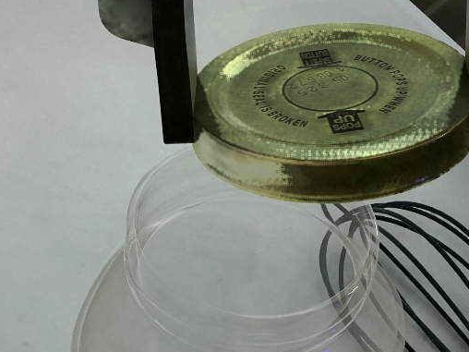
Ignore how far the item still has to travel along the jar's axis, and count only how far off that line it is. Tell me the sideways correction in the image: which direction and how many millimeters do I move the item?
Left, 15.0 mm
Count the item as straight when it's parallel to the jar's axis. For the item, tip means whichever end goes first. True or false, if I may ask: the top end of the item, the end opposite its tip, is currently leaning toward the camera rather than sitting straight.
False
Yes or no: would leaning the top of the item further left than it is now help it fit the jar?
no
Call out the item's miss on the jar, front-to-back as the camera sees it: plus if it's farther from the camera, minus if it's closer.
+15.2 mm
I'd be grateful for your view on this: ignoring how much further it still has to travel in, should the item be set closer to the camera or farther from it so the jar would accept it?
closer
